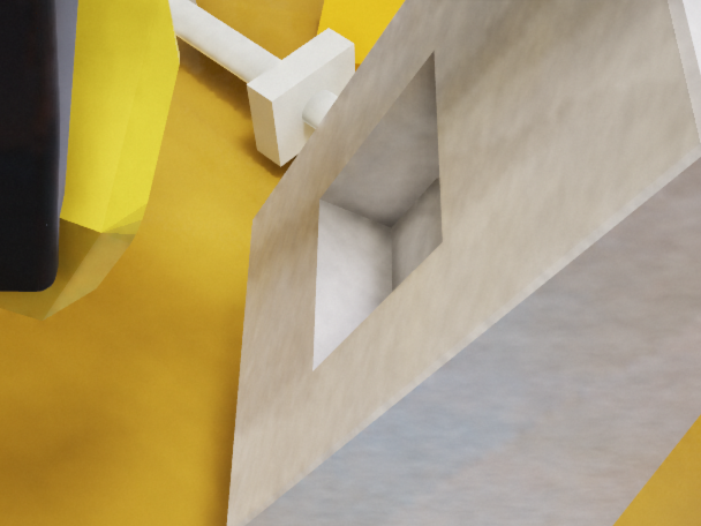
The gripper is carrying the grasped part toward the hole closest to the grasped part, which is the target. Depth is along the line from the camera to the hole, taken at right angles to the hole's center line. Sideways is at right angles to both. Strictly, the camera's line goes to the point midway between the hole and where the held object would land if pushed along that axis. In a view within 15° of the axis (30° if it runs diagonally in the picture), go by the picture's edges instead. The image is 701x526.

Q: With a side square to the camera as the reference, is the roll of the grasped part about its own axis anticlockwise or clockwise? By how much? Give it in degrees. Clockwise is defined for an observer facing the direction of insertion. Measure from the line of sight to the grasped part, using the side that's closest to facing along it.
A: 29 deg anticlockwise
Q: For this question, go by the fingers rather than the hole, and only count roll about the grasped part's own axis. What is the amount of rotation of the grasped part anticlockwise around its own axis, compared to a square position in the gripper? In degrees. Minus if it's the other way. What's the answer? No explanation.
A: -11
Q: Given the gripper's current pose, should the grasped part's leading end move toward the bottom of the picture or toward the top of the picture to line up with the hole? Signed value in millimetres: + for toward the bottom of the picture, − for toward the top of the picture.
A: -6.6
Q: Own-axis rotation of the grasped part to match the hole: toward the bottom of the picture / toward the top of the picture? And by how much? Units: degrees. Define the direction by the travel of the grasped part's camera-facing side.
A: 14 deg up
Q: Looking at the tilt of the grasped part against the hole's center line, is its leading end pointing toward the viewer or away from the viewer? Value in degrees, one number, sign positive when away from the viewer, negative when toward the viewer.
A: 0
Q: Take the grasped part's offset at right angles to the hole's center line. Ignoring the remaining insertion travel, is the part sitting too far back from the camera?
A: No.
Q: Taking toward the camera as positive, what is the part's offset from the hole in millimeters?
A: 6.9 mm
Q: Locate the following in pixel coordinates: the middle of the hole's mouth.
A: (371, 217)
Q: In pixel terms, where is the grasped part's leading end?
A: (133, 177)
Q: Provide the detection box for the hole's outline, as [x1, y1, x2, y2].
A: [312, 50, 442, 371]
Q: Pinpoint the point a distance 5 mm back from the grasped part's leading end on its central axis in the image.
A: (94, 162)
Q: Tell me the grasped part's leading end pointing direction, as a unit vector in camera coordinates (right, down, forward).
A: [0.86, 0.25, 0.43]
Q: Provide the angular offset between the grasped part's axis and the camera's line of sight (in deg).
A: 82
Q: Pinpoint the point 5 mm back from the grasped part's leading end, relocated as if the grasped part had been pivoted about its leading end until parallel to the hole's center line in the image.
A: (94, 162)
